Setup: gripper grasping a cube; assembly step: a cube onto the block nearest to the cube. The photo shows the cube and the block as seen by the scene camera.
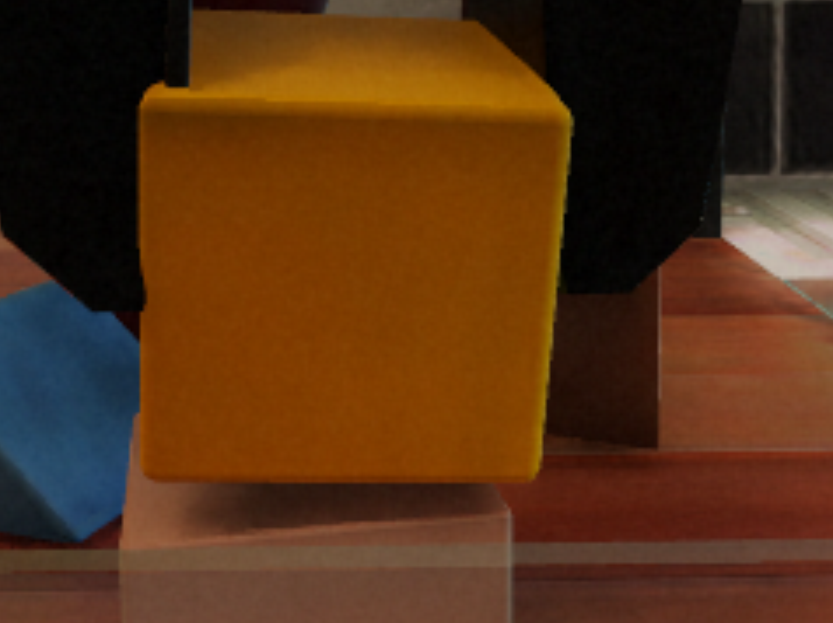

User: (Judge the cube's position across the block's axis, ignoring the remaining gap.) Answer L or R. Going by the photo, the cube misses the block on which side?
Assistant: R
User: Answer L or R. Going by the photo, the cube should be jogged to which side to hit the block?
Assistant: L
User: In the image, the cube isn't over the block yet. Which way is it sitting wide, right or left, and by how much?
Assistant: Right, 3 mm
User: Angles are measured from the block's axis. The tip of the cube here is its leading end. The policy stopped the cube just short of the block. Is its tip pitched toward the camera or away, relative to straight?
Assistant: Its tip is pitched away from the camera.
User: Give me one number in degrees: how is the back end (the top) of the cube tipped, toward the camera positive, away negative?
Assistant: +11°
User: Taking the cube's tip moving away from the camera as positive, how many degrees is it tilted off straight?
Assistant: 11°
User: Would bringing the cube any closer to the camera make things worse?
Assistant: Yes
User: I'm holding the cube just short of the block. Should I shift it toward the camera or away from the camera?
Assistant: I should shift it away from the camera.
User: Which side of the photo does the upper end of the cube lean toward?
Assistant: The right.
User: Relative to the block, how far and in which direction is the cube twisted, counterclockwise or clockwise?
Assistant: It's twisted 5° clockwise.
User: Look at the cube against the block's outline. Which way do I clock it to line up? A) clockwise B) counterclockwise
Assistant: B
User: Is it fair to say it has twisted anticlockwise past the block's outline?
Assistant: No
